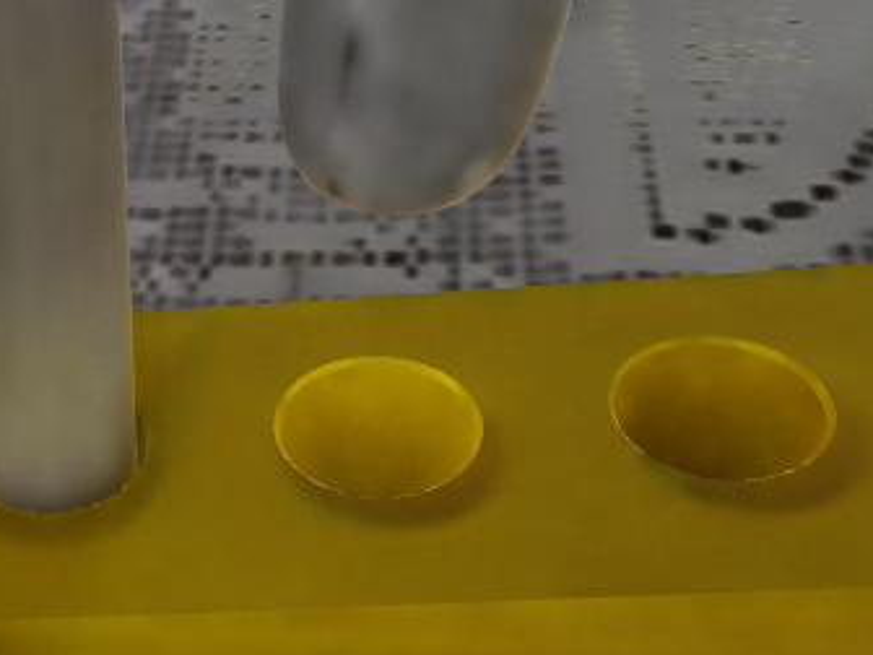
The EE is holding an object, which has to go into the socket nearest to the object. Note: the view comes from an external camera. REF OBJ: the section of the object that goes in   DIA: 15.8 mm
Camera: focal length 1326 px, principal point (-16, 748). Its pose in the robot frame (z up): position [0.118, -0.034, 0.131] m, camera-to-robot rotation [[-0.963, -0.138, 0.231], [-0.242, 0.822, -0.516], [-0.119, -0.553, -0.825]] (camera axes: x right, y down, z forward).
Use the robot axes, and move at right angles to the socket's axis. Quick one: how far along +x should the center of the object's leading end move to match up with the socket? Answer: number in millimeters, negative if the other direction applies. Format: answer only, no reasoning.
-2.0

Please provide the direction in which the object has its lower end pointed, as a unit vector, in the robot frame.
[0.05, -0.01, -1.00]

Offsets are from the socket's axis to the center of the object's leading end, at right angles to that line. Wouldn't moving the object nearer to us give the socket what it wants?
No

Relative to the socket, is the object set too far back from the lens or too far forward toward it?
Too far forward toward the lens, 6.3 mm.

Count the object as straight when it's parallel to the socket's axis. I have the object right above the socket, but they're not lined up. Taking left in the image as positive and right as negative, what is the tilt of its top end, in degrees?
-3°

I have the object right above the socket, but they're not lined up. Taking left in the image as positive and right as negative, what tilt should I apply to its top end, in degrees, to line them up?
3°

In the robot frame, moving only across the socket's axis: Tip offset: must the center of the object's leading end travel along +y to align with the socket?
no

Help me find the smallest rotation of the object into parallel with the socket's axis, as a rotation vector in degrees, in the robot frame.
[0, 3, 0]

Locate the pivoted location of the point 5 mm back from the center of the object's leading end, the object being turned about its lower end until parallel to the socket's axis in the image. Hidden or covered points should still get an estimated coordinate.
(400, 93)

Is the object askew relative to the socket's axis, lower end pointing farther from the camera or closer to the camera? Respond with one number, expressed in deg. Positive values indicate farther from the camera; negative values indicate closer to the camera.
0

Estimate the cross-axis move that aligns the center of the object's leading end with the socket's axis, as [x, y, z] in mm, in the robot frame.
[-2.0, -6.3, 0.0]

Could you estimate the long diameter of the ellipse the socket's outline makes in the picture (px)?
197 px

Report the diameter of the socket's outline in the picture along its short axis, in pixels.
132 px

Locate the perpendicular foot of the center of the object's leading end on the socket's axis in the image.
(429, 112)

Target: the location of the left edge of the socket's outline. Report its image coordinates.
(280, 415)

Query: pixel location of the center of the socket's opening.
(377, 424)

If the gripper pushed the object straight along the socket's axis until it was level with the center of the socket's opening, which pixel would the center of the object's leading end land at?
(344, 475)

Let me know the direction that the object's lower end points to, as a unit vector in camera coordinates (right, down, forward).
[0.07, 0.54, 0.84]

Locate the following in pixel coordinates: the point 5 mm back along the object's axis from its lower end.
(405, 93)

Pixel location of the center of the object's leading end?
(389, 167)
